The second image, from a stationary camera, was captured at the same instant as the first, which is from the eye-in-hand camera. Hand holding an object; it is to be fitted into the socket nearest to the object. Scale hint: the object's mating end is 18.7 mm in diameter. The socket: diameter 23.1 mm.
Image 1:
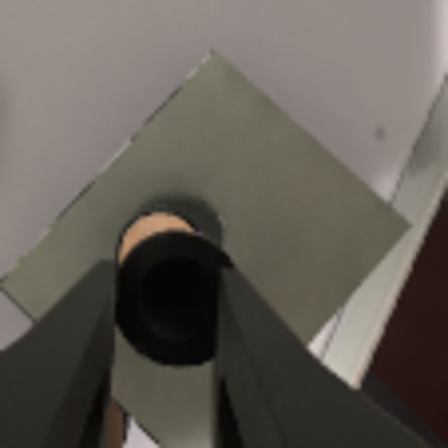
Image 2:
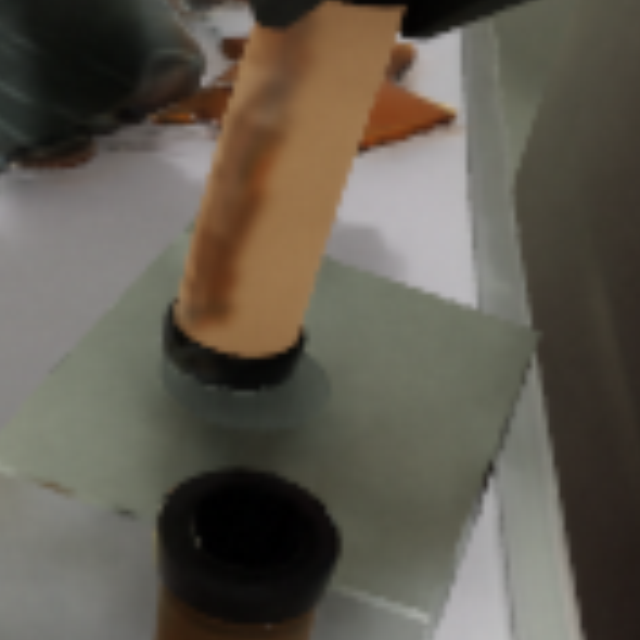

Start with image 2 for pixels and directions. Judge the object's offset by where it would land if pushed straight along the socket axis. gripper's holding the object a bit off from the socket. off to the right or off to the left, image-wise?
to the left
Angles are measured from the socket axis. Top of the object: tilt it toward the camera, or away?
Toward
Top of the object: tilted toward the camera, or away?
Away
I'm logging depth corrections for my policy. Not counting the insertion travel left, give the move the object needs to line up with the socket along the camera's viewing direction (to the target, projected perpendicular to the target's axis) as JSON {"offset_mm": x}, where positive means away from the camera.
{"offset_mm": 2.3}
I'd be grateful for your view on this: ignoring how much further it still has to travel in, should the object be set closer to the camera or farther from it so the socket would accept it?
farther
